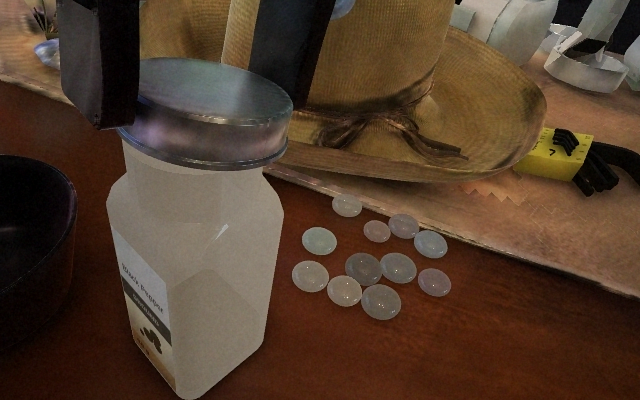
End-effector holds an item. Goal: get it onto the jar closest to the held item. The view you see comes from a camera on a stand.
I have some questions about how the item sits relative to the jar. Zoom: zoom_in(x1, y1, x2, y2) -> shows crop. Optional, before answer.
zoom_in(60, 0, 350, 290)
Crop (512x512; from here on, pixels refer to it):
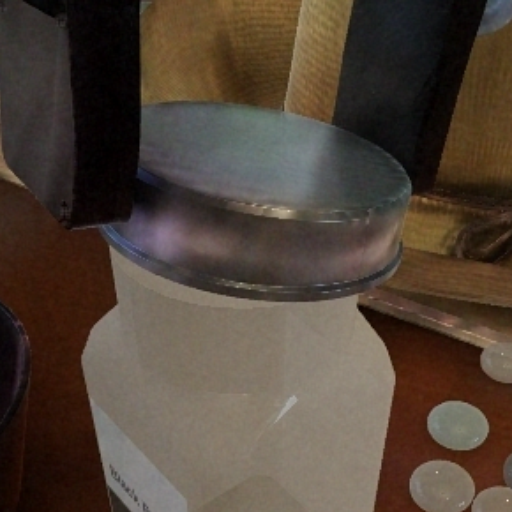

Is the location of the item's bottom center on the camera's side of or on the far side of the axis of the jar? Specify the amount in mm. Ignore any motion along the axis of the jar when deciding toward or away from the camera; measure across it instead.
4.0 mm to the camera's side

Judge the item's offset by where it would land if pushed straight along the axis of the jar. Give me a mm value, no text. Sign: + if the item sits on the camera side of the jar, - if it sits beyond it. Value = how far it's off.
4.0

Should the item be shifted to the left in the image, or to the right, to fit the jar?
It should be shifted to the left.

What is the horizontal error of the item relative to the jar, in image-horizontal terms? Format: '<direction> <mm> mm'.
right 2.4 mm

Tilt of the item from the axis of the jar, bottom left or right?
Left

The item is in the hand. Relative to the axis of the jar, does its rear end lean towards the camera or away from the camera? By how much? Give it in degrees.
6° away

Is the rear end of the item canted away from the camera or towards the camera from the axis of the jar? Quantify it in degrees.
6° away

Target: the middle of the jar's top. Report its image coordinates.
(241, 235)

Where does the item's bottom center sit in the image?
(257, 227)

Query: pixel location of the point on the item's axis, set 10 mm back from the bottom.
(264, 163)

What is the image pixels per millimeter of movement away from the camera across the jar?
3.4

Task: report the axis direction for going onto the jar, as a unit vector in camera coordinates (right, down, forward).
[-0.15, 0.76, 0.63]

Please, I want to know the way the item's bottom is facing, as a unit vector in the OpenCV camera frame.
[-0.24, 0.83, 0.51]

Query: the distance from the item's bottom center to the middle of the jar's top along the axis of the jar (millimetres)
3.7

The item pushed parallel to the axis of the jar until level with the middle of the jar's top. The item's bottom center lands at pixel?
(257, 249)
